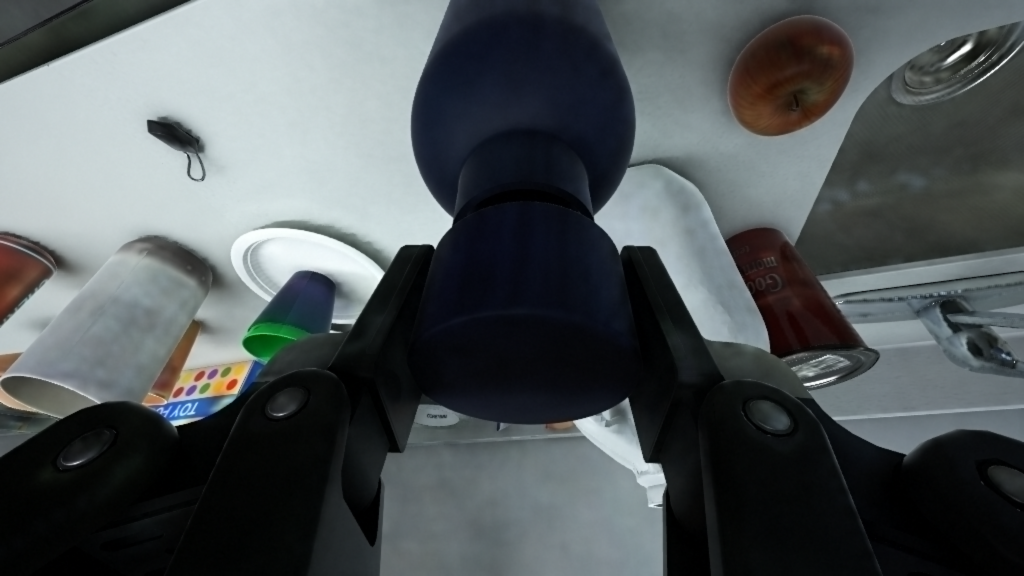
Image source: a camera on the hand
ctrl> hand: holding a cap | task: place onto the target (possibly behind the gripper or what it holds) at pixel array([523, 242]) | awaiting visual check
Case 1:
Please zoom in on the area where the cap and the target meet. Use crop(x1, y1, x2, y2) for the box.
crop(380, 70, 730, 420)
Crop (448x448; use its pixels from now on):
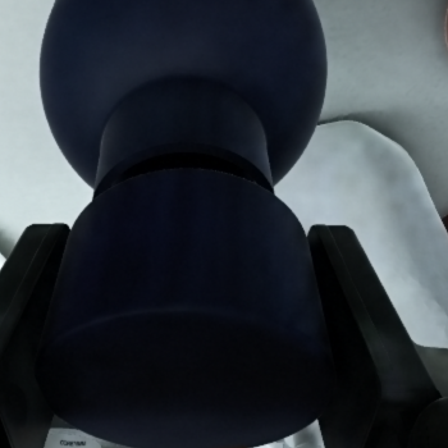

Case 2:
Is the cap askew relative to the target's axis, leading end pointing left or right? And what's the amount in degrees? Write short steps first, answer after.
Leading end at [186, 265]
20 mm back along its center line: [183, 361]
If it were straight, that would be at [187, 366]
The difference has a component of 3.4 px left
At about 6.57 px/mm, that's 3.4 / 6.57 = 0.5 mm
Its back end leans asin(0.5 / 20) = 1° that way, so its leading end points right
Final answer: right, 1°

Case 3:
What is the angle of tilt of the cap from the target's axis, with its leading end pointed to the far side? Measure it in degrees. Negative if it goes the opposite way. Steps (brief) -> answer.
If it were straight, the cap would be seen about 51° from end-on
It's seen about 47° from end-on
Its back end leans 51 - 47 = 4° to the near side, so its leading end points to the far side
Final answer: 4

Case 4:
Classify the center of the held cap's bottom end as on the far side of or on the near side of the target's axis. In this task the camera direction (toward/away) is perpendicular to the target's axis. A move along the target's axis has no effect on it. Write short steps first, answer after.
Leading end at [186, 265], target at [183, 220]
Gap along the axis ≈ 12.9 mm
Pushed straight on, it lands at [185, 214]
Its miss has a component of 6.2 px to the near side
Scale that way ≈ 3.62 px/mm
Offset = 6.2 / 3.62 = 1.7 mm
Final answer: near side
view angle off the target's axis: 45°
